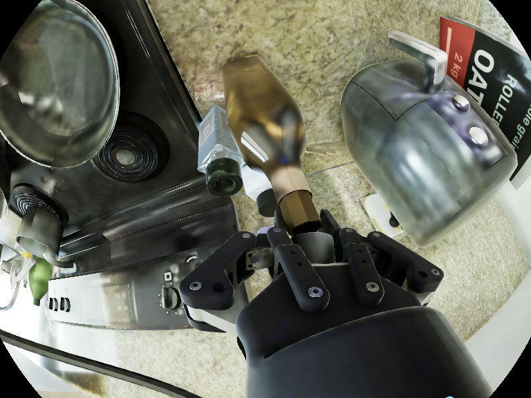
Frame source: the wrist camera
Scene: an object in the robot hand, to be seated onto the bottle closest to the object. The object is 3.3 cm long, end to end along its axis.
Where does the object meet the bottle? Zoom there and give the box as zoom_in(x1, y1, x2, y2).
zoom_in(270, 190, 370, 290)
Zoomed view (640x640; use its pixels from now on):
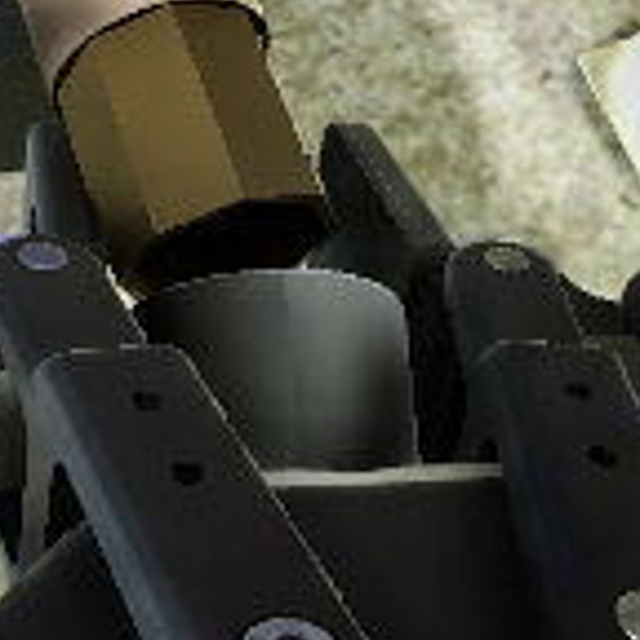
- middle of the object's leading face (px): (257, 317)
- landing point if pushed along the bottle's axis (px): (234, 254)
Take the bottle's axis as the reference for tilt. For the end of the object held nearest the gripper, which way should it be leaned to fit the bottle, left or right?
right
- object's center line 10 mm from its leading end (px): (263, 408)
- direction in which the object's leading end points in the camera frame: [0.02, -0.86, 0.52]
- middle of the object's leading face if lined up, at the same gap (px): (253, 319)
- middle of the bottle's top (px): (230, 256)
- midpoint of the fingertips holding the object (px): (195, 186)
